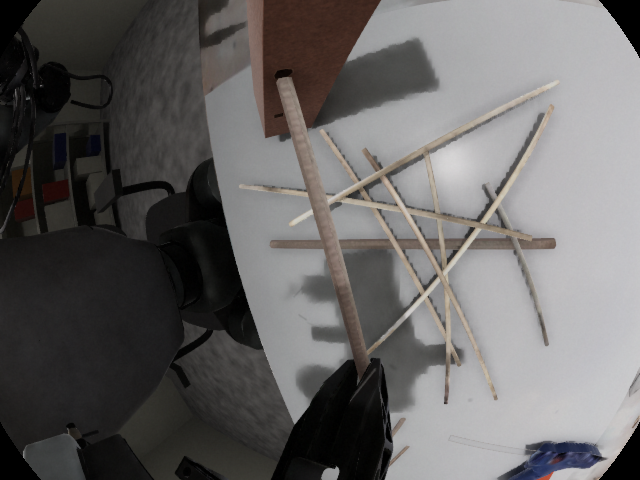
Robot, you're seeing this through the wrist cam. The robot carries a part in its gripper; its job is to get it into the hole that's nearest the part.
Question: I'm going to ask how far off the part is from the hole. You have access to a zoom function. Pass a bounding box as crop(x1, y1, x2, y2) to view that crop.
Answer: crop(240, 50, 350, 160)
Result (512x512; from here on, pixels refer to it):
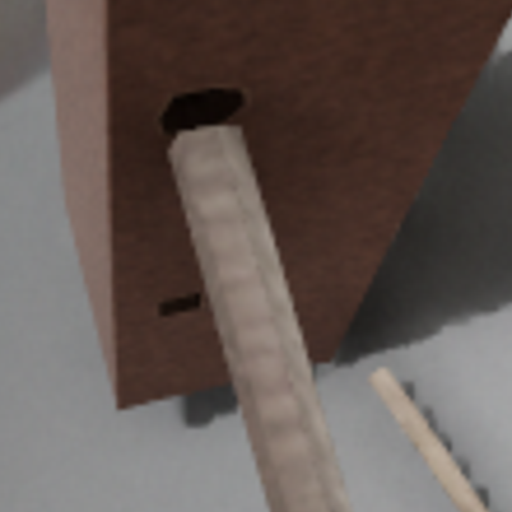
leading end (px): [204, 144]
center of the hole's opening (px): [202, 111]
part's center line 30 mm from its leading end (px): [293, 453]
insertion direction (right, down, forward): [-0.26, -0.95, -0.14]
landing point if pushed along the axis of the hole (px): [200, 129]
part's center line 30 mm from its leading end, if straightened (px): [292, 453]
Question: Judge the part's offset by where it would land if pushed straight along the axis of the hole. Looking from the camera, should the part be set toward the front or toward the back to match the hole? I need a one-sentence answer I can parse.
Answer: It should be set toward the front.
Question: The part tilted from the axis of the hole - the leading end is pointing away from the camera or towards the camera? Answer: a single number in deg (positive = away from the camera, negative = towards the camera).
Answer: 0
